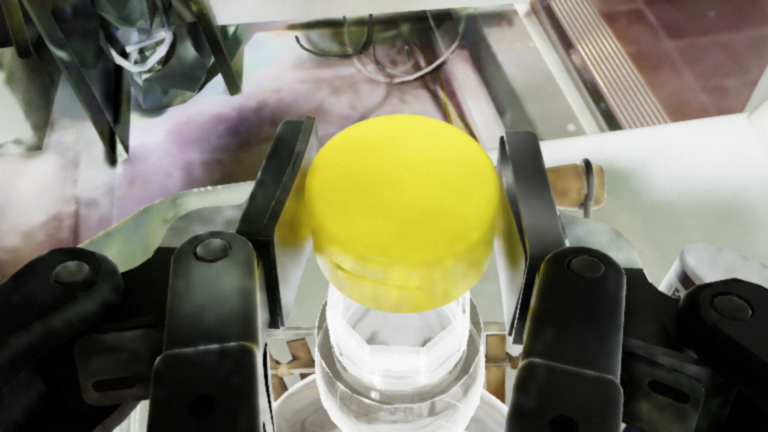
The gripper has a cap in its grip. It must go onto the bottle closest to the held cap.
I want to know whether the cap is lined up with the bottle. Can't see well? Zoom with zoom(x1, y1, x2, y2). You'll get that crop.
zoom(210, 30, 540, 360)
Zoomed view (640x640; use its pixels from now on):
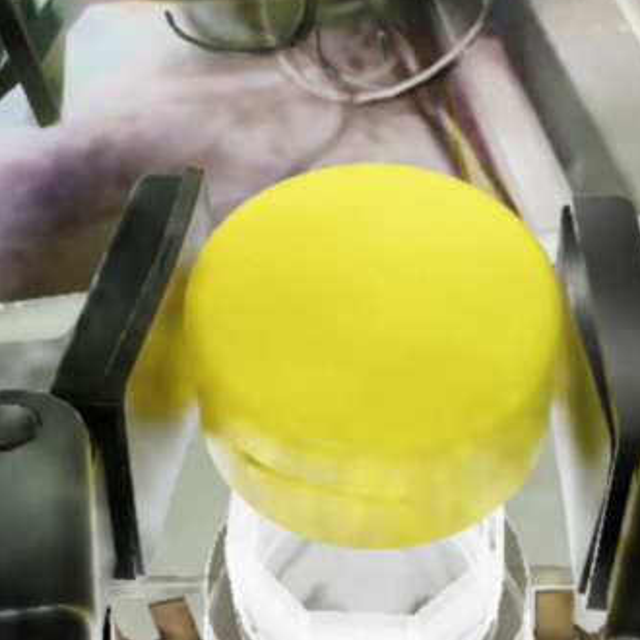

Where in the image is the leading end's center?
x=374, y=398

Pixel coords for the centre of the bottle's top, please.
x=366, y=501

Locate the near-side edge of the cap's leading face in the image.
x=373, y=552

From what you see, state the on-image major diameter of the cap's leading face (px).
349

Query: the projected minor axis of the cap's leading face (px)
284

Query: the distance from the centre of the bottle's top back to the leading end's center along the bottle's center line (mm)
7

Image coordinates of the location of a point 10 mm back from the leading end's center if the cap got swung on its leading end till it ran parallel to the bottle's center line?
x=374, y=334

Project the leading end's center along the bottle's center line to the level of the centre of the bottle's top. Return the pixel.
x=373, y=439

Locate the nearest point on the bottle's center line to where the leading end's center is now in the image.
x=366, y=462

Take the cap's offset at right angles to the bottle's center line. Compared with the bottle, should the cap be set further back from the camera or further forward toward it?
Further forward

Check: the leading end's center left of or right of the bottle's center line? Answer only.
right

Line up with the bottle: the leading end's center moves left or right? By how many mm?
1 mm left

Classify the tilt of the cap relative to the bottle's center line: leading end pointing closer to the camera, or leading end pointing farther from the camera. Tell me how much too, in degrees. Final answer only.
1° farther
